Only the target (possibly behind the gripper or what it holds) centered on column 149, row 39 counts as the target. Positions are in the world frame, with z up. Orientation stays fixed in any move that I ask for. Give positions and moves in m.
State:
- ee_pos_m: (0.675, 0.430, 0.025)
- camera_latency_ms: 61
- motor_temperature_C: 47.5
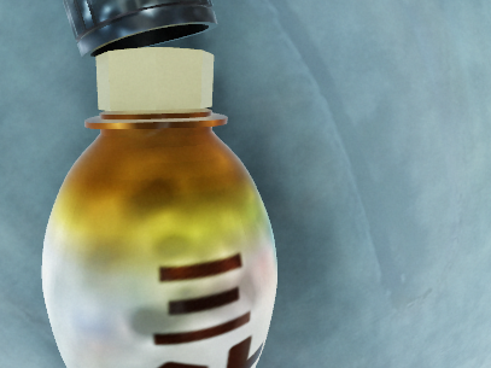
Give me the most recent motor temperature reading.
47.5 C
